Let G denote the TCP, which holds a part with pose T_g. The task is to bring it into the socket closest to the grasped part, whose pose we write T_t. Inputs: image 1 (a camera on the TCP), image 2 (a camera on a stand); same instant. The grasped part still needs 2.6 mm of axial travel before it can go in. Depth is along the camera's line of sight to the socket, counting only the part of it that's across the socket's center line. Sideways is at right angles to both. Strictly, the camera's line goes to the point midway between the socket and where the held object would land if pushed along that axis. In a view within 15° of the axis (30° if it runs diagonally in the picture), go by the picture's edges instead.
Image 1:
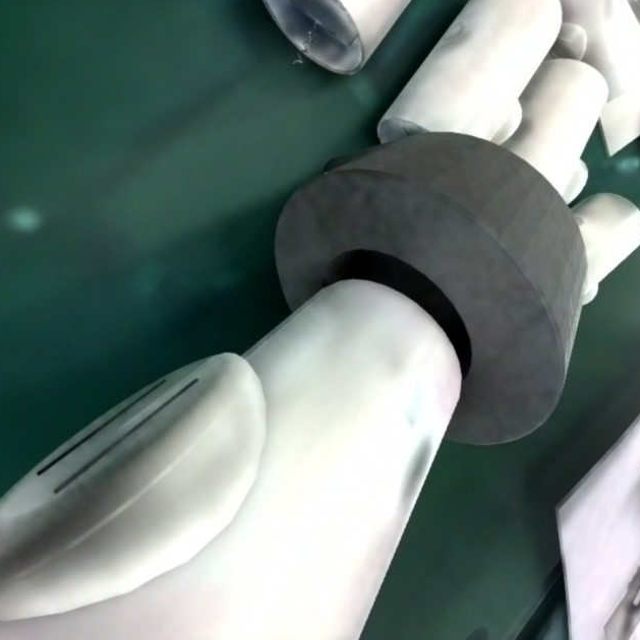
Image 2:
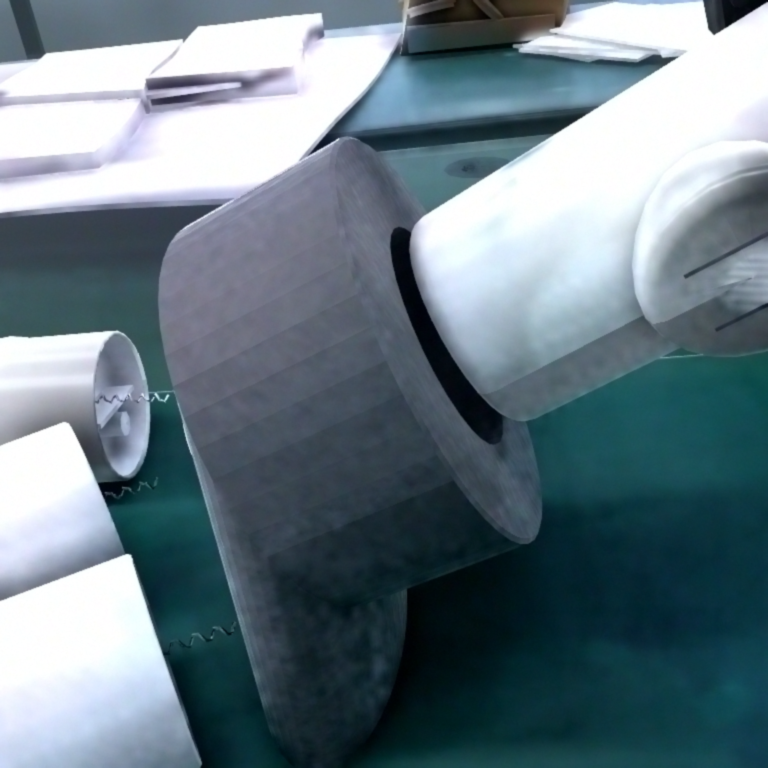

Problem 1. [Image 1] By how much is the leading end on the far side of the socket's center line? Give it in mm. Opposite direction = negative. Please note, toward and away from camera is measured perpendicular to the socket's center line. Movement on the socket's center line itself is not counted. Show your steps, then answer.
Image 1: leading end at [383, 348], socket at [388, 326]
Image 2: leading end at [466, 324], socket at [449, 334]
Let g be the gap along the axis, d the offset away from image 1's camera, and s the offset to the right in image 1
s ≈ 2.6 mm
In image 1 it looks 5.1 mm out along the axis: 0.81 g + 0.59 d - 0.01 s = 5.1
In image 2 it looks 3.9 mm out along the axis: 0.97 g + 0.21 d + 0.09 s = 3.9
Solving: g = 2.7 mm, d = 5.0 mm
Answer: 5.0

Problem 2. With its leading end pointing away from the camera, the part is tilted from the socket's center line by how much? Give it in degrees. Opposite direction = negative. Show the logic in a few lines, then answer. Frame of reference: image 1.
If it were straight, the part would be seen about 57° from end-on
It's seen about 52° from end-on
Its rear end leans 57 - 52 = 5° closer to the camera, so its leading end points farther from the camera
Answer: 5

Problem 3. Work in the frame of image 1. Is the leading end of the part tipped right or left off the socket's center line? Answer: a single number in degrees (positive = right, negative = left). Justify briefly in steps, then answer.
Leading end at [383, 348]
50 mm back along its center line: [224, 559]
If it were straight, that would be at [215, 553]
The difference has a component of 10.7 px right
At about 6.49 px/mm, that's 10.7 / 6.49 = 1.6 mm
Its rear end leans asin(1.6 / 50) = 2° that way, so its leading end points left
Answer: -2
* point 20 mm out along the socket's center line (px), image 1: [339, 382]
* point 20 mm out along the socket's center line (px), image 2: [545, 289]
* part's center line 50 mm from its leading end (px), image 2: [707, 191]
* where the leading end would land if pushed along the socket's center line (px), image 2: [455, 330]
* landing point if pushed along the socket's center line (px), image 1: [388, 341]
